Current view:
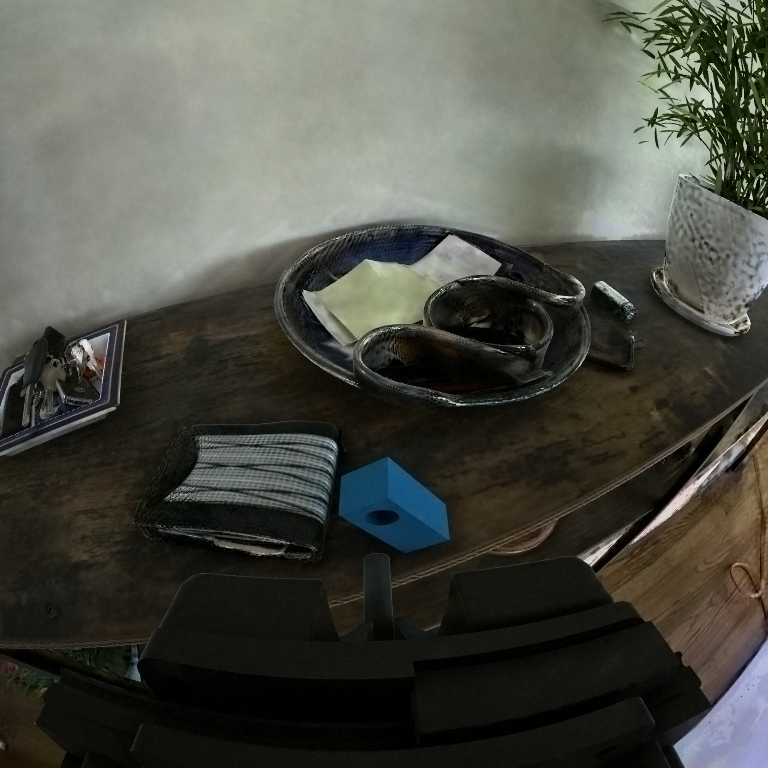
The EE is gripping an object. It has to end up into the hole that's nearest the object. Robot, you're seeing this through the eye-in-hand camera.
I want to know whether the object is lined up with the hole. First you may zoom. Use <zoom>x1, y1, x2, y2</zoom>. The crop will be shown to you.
<zoom>300, 460, 470, 630</zoom>
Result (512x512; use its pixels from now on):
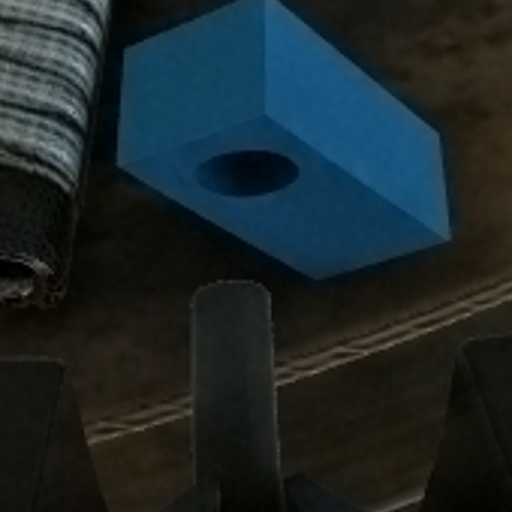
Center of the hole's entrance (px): [246, 174]
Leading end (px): [230, 288]
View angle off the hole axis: 61.8°
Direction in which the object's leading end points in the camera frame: [-0.04, -0.71, 0.70]
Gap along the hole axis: 19 mm
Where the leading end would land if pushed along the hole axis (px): [230, 176]
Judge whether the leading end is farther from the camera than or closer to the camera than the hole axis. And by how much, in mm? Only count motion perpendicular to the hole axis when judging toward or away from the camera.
Farther, 1 mm
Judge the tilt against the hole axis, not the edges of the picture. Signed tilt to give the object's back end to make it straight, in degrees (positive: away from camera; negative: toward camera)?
-2.9°
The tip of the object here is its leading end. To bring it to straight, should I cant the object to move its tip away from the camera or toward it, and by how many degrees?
Tip away from the camera, 2.9°
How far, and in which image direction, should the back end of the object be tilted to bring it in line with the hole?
1.8° to the left
